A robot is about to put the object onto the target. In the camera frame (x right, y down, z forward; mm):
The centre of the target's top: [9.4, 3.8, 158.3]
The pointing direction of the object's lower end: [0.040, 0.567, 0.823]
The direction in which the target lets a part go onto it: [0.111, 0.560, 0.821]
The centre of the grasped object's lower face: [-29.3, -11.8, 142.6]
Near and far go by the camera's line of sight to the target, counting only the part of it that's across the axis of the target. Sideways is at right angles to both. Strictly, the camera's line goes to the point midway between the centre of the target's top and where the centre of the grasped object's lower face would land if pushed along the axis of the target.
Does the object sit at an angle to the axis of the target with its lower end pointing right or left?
Left
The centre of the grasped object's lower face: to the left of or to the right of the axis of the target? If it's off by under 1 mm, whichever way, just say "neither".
Left
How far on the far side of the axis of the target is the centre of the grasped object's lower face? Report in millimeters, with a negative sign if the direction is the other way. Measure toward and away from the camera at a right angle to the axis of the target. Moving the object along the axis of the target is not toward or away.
13
